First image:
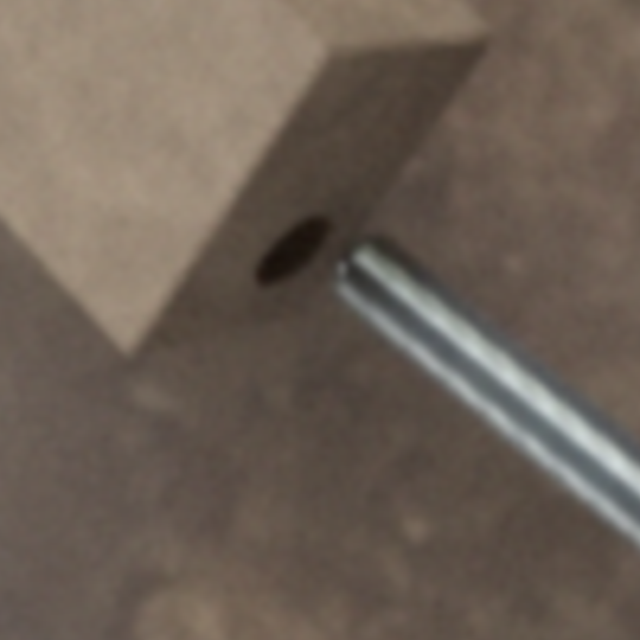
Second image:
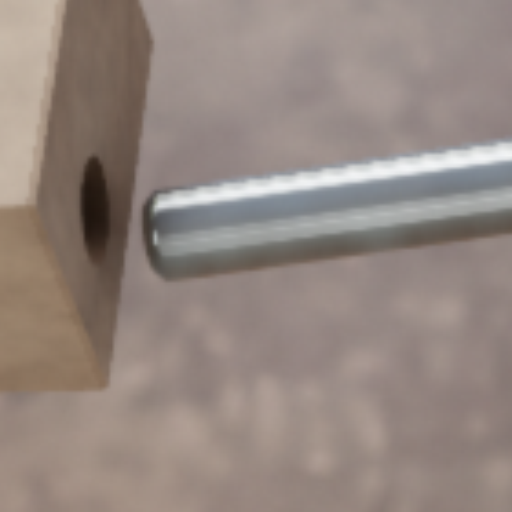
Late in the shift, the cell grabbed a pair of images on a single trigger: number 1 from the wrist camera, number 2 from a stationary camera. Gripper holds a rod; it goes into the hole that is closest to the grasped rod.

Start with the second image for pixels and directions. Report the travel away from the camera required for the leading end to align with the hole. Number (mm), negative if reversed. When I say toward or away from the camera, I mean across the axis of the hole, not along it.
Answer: -4.7

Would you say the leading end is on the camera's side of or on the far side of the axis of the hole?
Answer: far side

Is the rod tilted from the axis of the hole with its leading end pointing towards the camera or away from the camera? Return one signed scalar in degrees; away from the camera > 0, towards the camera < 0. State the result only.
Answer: -4.7

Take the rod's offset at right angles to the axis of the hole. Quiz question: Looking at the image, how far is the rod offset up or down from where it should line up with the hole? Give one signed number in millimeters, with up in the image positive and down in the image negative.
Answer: -2.3 mm

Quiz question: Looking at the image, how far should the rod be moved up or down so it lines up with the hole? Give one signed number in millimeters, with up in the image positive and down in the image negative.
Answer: +2.3 mm

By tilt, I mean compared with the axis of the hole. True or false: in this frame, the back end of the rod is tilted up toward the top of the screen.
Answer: True

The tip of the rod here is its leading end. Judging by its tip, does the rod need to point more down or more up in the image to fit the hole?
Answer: up
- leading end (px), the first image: (354, 260)
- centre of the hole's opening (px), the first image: (293, 250)
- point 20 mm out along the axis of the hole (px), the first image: (440, 407)
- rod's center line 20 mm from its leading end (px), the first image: (514, 391)
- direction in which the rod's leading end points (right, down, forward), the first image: [-0.75, -0.61, 0.24]
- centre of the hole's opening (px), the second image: (95, 211)
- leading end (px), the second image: (148, 238)
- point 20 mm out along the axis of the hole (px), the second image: (349, 202)
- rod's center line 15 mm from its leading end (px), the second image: (337, 211)
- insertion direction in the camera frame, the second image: [-0.96, 0.04, 0.29]
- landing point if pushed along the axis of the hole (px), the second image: (110, 239)
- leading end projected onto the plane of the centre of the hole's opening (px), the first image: (332, 237)
